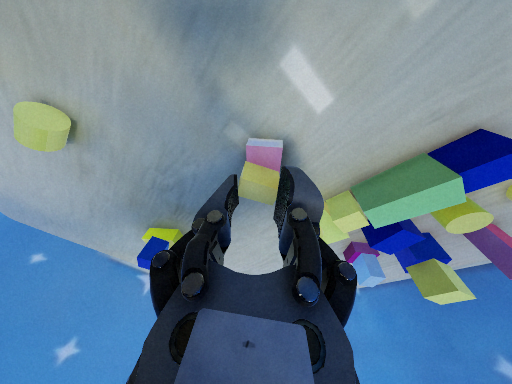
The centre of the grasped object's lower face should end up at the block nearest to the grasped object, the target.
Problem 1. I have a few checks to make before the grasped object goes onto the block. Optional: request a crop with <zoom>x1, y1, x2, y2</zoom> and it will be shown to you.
<zoom>200, 130, 300, 230</zoom>
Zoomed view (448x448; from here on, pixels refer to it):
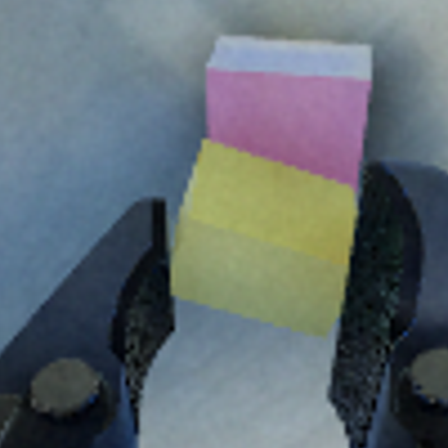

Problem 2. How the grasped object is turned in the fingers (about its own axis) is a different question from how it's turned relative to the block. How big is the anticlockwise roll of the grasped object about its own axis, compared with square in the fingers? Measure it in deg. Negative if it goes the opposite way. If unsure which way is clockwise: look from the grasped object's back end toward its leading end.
-18

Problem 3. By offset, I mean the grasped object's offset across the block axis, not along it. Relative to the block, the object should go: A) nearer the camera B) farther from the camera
A

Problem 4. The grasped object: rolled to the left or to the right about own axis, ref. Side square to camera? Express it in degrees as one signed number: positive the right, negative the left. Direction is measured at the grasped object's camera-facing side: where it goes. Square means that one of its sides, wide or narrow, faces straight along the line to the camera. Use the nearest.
+17

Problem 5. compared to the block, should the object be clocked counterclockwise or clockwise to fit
counterclockwise

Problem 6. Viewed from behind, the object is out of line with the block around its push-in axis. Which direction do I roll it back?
Counterclockwise
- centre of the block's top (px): (285, 133)
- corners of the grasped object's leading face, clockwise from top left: (204, 138), (353, 187), (319, 251), (180, 209)
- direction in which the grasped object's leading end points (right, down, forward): [0.04, -0.63, 0.77]
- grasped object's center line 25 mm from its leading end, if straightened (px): (249, 280)
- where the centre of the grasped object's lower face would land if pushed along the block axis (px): (266, 188)
